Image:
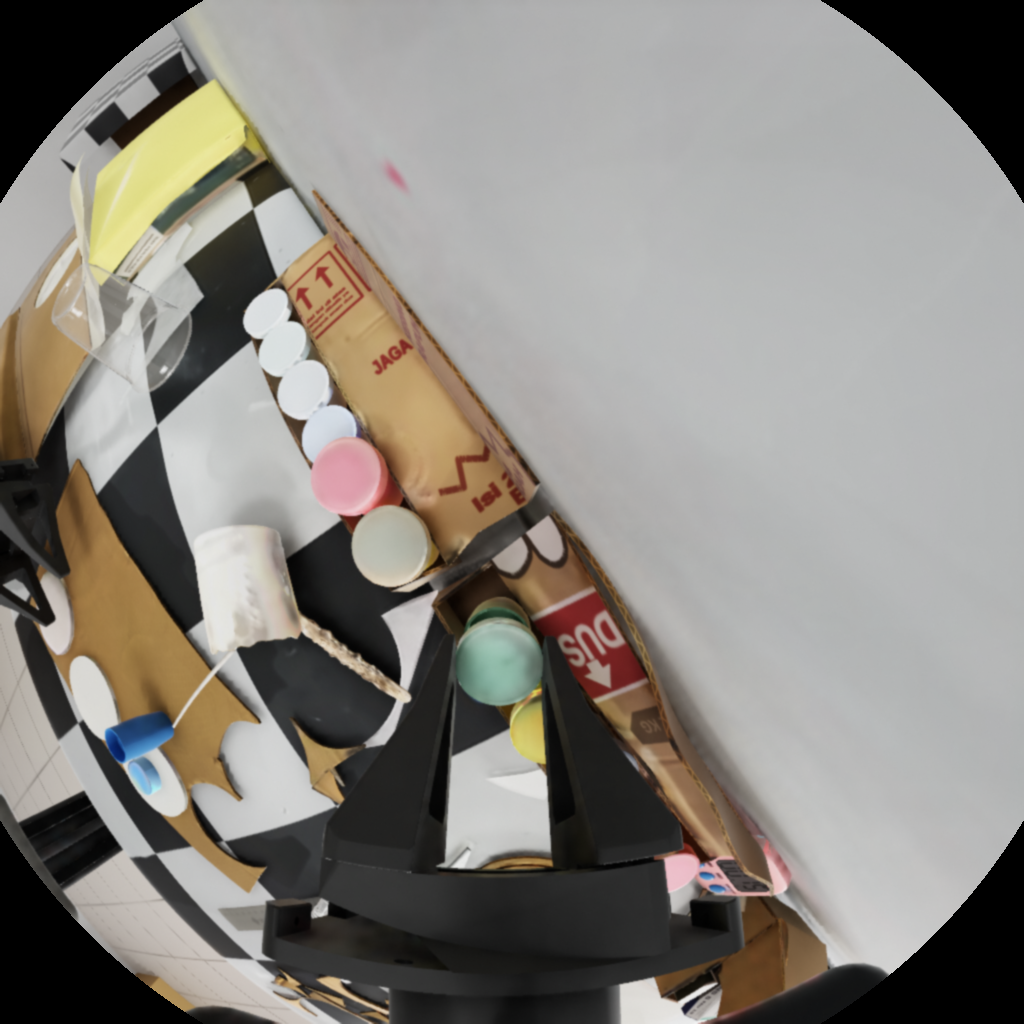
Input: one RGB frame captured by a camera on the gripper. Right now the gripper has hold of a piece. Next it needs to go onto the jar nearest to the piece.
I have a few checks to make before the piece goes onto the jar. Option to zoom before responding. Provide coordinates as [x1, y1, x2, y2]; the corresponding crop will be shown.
[430, 580, 580, 730]
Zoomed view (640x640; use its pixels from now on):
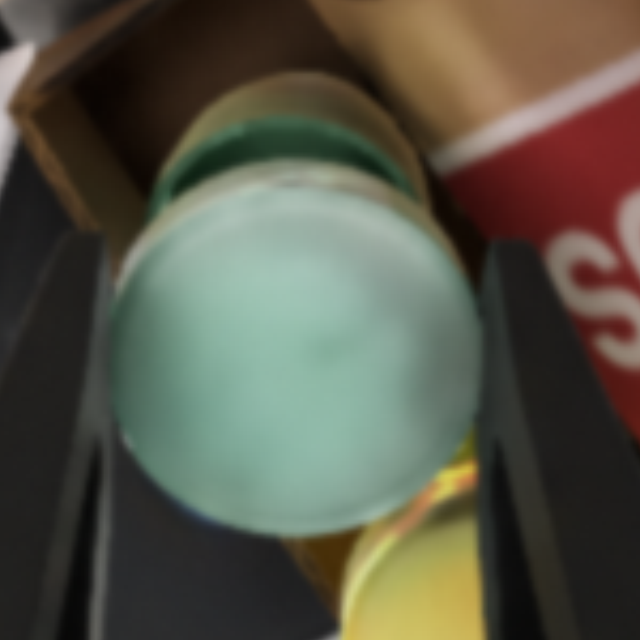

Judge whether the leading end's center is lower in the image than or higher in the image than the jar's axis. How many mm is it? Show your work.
Leading end at [293, 333], jar at [286, 258]
Gap along the axis ≈ 4.6 mm
Pushed straight on, it lands at [295, 319]
Its miss has a component of 60.7 px toward the bottom of the picture
Scale that way ≈ 11.1 px/mm
Offset = 60.7 / 11.1 = 5.5 mm
So: 5.5 mm lower

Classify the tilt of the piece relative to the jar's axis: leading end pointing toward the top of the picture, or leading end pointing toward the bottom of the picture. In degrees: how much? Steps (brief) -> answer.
Leading end at [293, 333]
10 mm back along its center line: [296, 373]
If it were straight, that would be at [289, 365]
The difference has a component of 8.4 px toward the bottom of the picture
At about 12.0 px/mm, that's 8.4 / 12.0 = 0.7 mm
Its rear end leans asin(0.7 / 10) = 4° that way, so its leading end points toward the top of the picture
So: 4 deg up

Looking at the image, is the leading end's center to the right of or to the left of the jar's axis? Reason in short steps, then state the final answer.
Leading end at [293, 333], jar at [286, 258]
Gap along the axis ≈ 4.6 mm
Pushed straight on, it lands at [295, 319]
Its miss has a component of 8.8 px right
Scale that way ≈ 11.61 px/mm
Offset = 8.8 / 11.61 = 0.8 mm
So: right
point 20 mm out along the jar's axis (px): [275, 315]
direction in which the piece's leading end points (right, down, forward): [-0.06, 0.02, 1.00]
